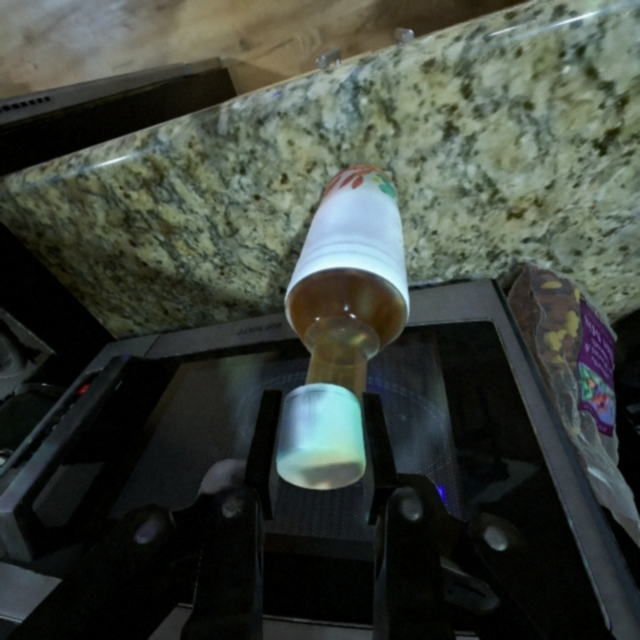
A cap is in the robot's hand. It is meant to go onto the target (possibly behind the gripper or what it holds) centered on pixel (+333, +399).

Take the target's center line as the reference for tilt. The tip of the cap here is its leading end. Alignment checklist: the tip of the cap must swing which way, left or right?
right

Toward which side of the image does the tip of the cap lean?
Left

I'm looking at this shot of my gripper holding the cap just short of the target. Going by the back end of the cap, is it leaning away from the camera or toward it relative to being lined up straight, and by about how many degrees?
Toward the camera, 4°

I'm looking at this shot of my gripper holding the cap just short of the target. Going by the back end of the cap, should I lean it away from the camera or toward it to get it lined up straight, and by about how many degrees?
Away from the camera, 4°

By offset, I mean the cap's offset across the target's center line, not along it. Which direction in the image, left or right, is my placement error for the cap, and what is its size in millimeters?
Left, 4.2 mm

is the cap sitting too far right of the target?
no

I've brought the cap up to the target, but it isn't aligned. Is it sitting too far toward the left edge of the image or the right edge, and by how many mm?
The left edge, 4.2 mm
